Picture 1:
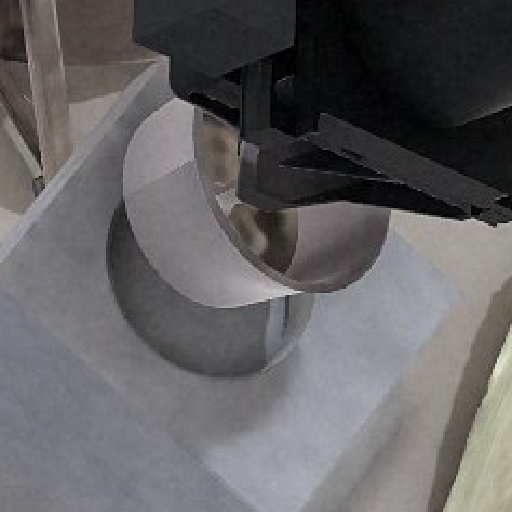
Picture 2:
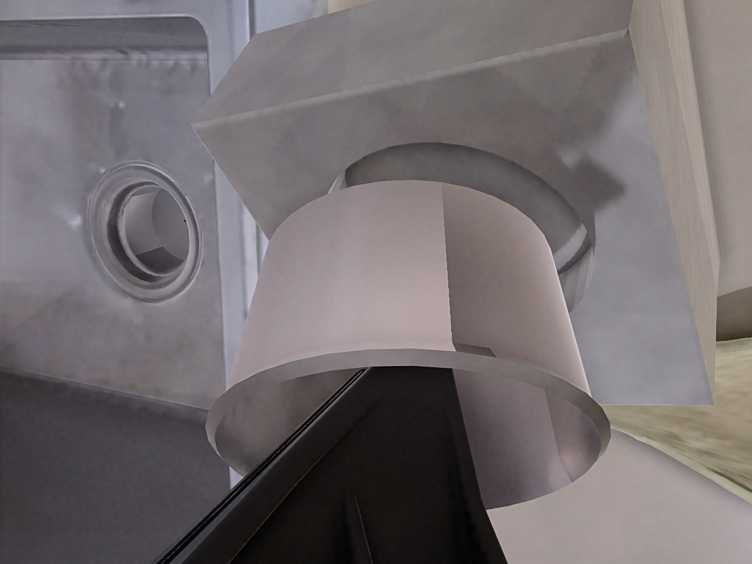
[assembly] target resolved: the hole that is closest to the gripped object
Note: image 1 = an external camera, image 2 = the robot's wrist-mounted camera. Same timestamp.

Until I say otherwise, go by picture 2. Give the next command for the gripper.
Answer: Tilt the gripped object's rear end 15.7° left and 3.8° to the near side, pivoting on its leading end. Move the gripped object 7.3 mm right and 12.5 mm to the far side. Then slide it straight in.
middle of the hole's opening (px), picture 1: (212, 267)
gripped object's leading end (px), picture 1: (205, 205)
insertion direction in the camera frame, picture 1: [-0.39, 0.28, 0.87]
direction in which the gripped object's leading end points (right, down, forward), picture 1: [-0.63, 0.27, 0.73]
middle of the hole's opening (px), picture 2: (452, 252)
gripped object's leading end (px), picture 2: (407, 275)
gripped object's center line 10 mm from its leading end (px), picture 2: (407, 318)
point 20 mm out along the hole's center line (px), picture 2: (430, 319)
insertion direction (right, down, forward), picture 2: [0.29, -0.73, 0.62]
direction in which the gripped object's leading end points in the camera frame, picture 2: [0.03, -0.83, 0.56]
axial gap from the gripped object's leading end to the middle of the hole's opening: 20.8 mm
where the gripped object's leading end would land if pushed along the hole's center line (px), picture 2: (433, 204)
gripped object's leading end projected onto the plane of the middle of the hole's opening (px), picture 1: (173, 229)
